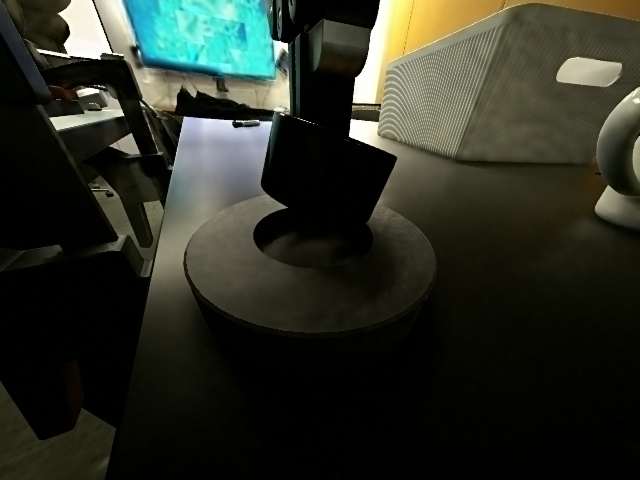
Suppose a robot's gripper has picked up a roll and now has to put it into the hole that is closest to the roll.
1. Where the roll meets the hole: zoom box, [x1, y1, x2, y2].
[190, 30, 440, 280]
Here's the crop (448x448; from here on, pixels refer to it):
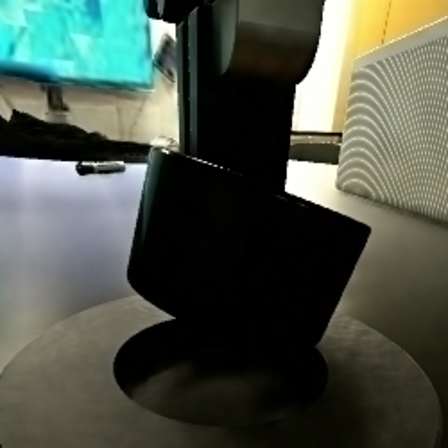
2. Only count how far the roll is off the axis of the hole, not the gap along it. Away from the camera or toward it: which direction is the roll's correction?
Toward the camera.
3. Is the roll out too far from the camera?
Yes
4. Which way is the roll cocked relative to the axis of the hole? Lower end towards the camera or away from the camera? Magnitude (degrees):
towards, 6 degrees
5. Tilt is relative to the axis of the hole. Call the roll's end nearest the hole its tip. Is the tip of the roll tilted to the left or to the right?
The tip is tilted to the left.
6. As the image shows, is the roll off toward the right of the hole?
Yes
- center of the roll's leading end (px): (227, 302)
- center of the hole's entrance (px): (222, 357)
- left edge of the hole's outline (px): (116, 353)
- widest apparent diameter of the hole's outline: 215 px
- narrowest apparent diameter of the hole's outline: 111 px
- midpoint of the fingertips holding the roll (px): (230, 217)
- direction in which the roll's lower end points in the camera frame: [-0.31, 0.84, 0.44]
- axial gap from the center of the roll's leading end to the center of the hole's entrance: 9.3 mm
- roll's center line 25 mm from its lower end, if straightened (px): (231, 184)
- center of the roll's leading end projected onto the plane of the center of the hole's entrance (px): (225, 337)
